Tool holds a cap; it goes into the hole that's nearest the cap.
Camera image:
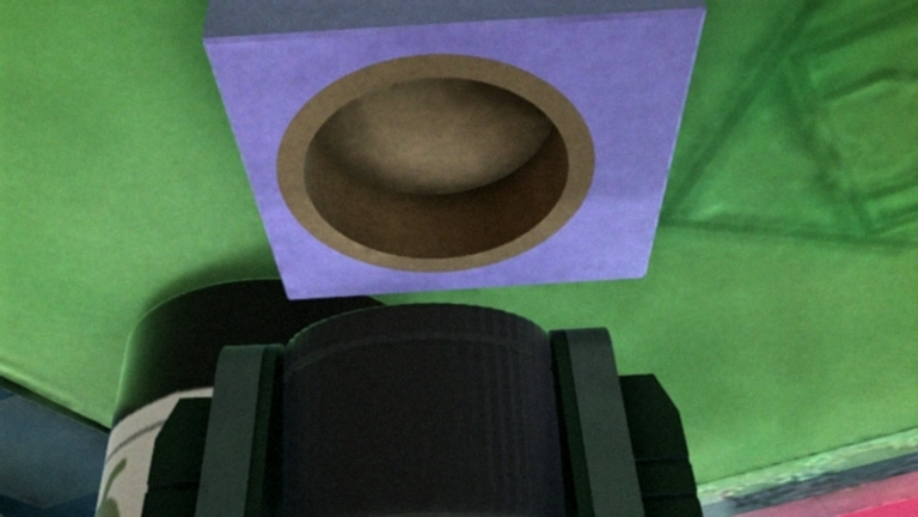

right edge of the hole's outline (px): (568, 174)
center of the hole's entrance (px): (437, 179)
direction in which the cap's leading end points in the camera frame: [-0.05, -0.90, 0.42]
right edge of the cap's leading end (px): (550, 341)
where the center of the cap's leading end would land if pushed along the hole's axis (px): (413, 178)
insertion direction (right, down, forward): [-0.05, -0.80, 0.60]
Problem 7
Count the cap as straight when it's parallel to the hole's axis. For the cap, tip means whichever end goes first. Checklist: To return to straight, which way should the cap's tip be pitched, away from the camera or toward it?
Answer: The tip should be pitched 12° away from the camera.
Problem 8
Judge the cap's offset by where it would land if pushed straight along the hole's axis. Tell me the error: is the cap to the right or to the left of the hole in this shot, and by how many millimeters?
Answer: To the left, 3.4 millimeters
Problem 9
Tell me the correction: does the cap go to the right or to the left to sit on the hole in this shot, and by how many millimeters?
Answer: To the right, 3.4 millimeters
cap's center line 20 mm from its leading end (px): (424, 513)
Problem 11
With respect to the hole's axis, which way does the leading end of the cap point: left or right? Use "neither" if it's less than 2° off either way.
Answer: neither
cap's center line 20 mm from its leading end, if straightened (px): (423, 503)
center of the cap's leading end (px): (418, 348)
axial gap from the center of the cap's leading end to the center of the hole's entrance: 28.3 mm
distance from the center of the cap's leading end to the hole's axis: 3.4 mm
